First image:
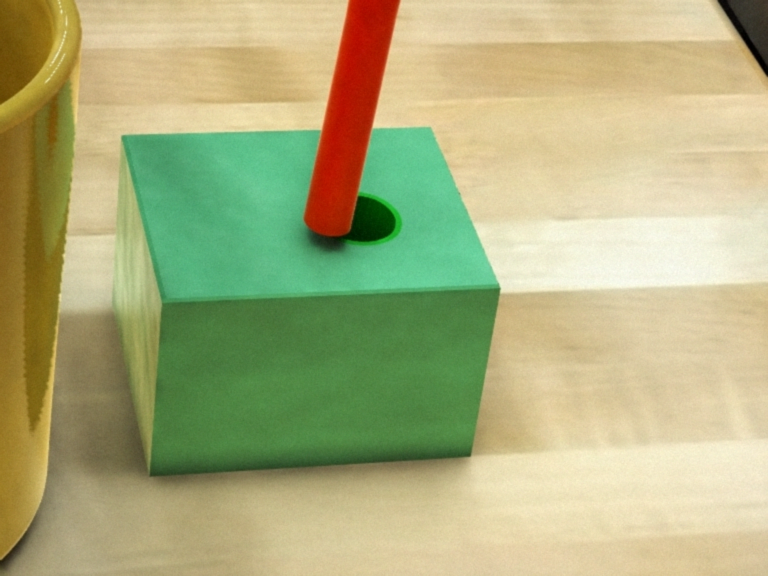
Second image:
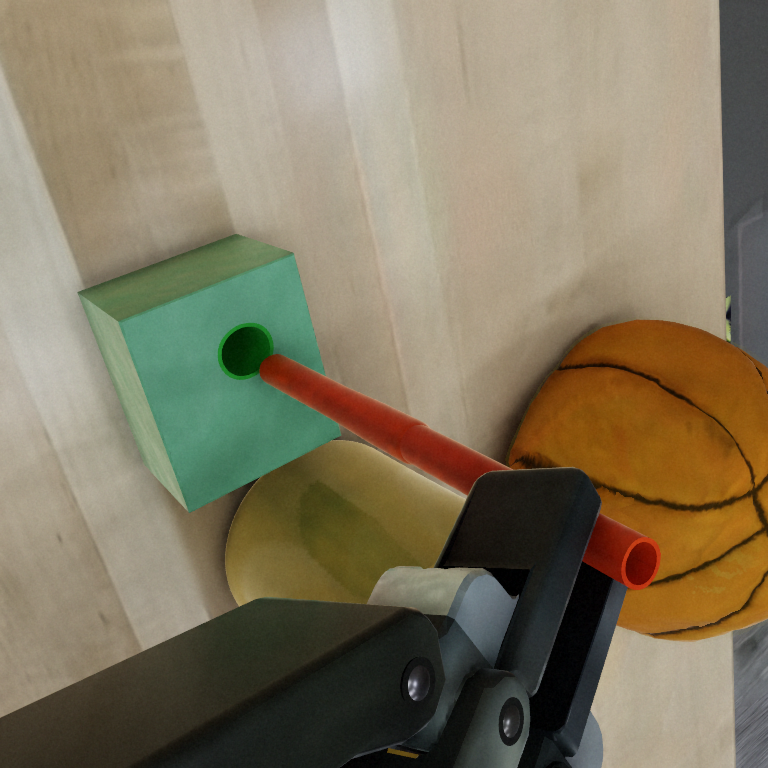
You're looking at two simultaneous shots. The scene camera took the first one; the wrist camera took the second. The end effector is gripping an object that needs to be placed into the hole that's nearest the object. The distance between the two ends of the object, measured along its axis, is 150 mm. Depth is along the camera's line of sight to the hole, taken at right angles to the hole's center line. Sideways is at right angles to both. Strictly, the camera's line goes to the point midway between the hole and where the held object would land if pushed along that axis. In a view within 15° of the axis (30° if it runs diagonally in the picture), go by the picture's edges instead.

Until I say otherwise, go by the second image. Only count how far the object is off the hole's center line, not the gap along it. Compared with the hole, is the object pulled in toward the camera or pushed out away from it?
Pushed out

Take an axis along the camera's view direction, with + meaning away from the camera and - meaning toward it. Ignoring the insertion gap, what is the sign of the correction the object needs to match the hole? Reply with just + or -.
-

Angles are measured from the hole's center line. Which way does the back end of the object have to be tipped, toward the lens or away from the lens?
Away from the lens
